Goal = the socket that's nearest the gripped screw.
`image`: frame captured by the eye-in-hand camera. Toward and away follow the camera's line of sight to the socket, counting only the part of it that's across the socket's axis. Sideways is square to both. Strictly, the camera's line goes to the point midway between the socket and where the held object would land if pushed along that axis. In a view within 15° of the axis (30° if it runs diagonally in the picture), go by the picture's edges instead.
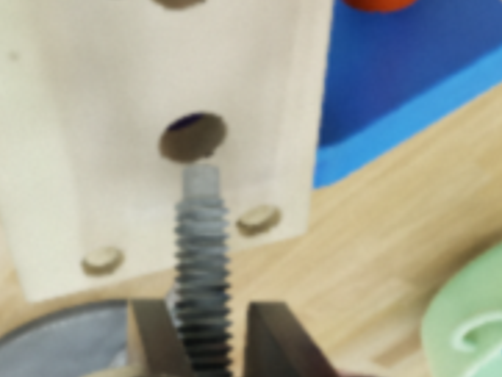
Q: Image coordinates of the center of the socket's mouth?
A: (193, 139)
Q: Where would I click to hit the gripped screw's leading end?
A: (200, 167)
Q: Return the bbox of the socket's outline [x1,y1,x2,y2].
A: [159, 113, 226, 163]
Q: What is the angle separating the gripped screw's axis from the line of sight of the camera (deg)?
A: 76°
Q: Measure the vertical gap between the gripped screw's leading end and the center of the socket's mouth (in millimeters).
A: 8.1 mm
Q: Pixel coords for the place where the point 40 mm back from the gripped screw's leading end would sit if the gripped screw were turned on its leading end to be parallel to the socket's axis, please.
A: (270, 333)
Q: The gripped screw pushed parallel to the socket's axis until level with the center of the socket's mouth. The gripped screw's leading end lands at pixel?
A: (188, 139)
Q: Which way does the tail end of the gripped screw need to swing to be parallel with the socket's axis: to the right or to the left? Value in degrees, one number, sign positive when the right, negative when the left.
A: 21
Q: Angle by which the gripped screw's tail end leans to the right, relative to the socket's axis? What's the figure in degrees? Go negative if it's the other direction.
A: -21
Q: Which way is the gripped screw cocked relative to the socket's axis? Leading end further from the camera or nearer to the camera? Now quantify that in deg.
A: nearer, 25°
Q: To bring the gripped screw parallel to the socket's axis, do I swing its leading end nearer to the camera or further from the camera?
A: further
